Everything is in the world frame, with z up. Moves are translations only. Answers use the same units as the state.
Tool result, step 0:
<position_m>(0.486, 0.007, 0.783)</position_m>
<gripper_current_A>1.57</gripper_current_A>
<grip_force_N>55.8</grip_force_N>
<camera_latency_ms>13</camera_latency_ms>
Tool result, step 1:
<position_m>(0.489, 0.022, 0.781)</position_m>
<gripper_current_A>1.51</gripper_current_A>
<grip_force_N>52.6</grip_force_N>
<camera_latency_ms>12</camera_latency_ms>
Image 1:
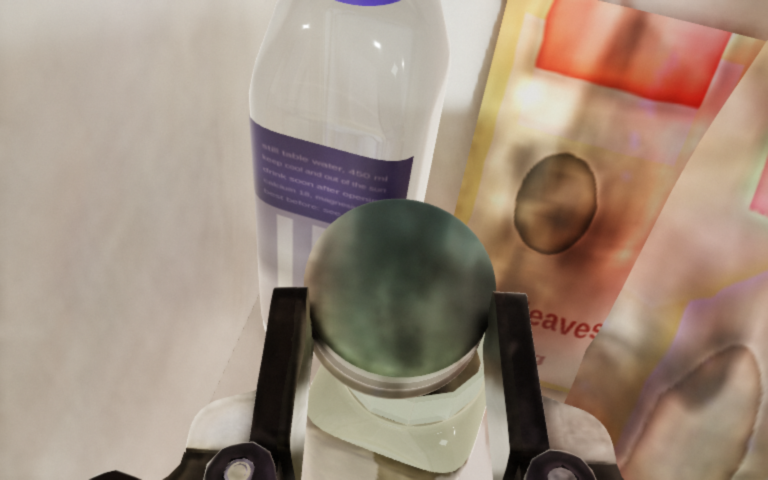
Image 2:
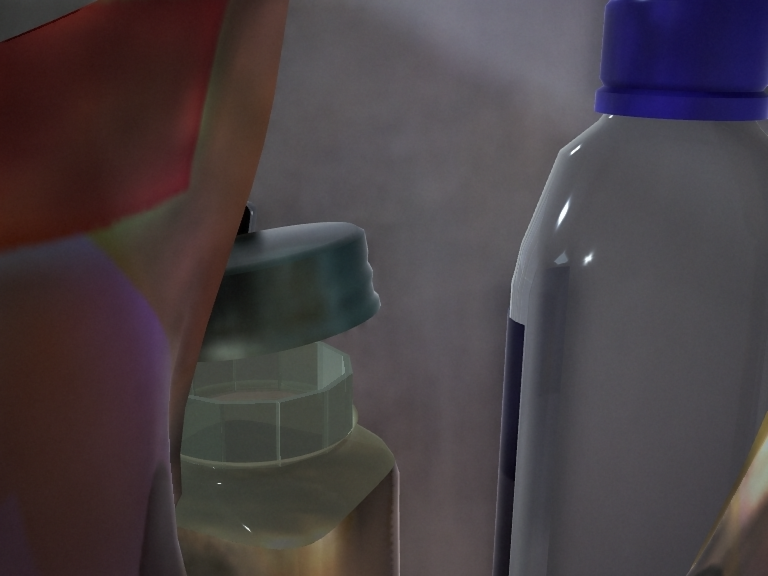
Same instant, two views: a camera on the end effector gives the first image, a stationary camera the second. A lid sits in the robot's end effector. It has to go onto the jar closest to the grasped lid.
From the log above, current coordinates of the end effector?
(0.489, 0.022, 0.781)

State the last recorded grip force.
52.6 N
